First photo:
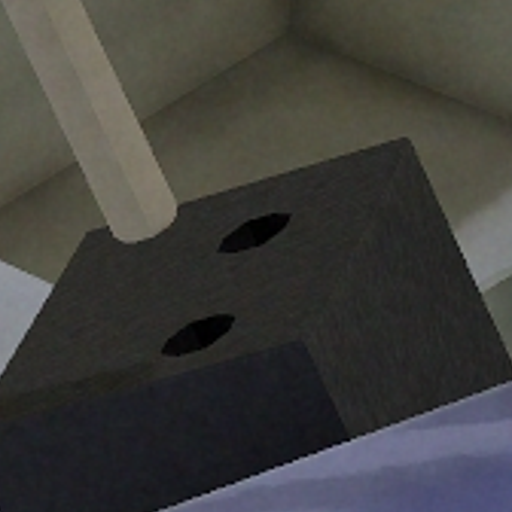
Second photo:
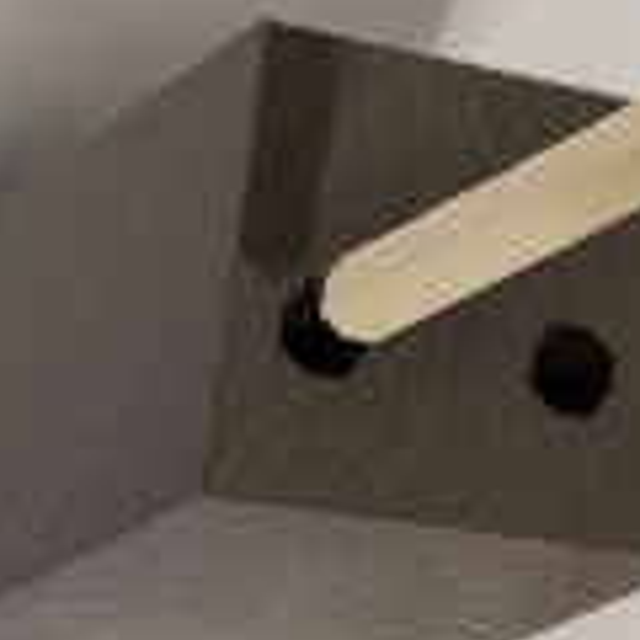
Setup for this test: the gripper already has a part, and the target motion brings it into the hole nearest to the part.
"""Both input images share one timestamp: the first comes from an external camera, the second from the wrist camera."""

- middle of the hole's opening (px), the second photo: (326, 328)
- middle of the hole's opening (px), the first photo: (198, 335)
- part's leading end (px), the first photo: (150, 230)
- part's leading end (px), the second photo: (351, 303)
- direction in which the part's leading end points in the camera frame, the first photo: [0.43, 0.87, 0.26]
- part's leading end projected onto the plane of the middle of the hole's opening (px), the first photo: (208, 352)
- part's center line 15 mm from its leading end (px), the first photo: (80, 84)
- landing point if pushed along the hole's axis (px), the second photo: (264, 352)
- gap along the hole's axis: 13.1 mm

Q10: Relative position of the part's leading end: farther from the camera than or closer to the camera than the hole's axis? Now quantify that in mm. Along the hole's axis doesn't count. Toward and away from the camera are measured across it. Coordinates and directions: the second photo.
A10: closer, 5.2 mm

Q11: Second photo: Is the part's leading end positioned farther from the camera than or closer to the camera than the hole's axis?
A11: closer

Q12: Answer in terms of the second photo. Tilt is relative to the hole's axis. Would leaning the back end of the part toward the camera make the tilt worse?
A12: No
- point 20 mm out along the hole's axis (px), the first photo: (109, 150)
